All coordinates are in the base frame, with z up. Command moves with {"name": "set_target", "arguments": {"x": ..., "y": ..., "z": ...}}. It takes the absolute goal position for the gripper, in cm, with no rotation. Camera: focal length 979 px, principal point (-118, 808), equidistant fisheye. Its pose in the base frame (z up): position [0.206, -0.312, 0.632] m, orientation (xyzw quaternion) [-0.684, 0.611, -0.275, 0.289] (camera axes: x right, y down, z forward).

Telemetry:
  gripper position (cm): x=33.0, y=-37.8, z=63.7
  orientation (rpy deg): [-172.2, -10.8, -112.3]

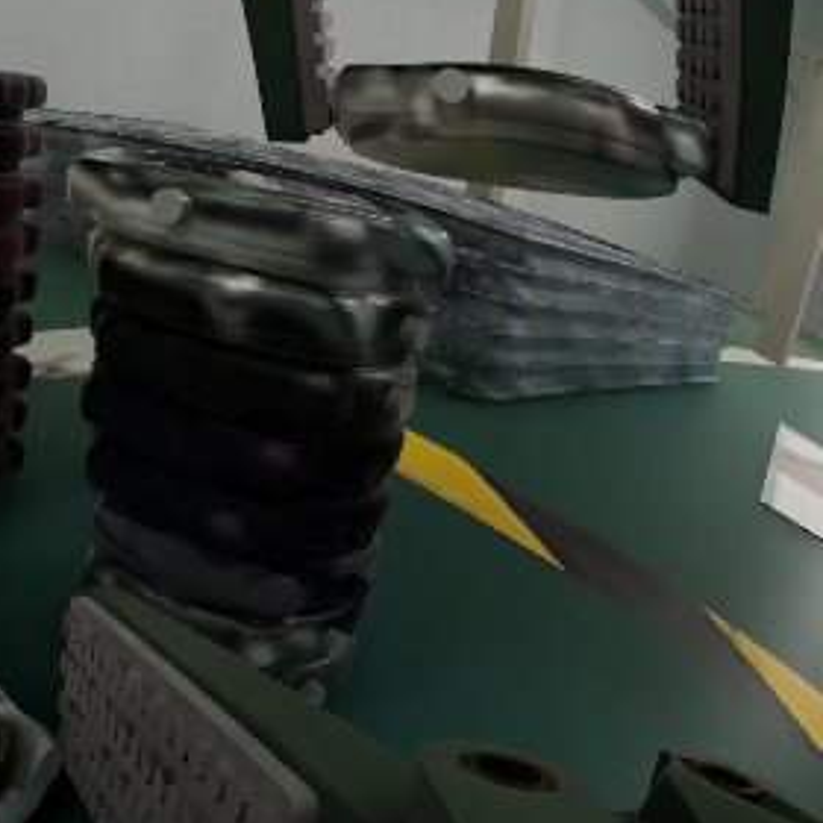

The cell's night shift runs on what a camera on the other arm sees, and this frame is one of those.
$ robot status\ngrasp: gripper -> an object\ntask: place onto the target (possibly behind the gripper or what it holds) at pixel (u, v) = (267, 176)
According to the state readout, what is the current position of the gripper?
x=33.0, y=-37.8, z=63.7

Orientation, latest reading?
[-172.2, -10.8, -112.3]

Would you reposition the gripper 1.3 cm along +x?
{"name": "set_target", "arguments": {"x": 34.3, "y": -37.8, "z": 63.7}}
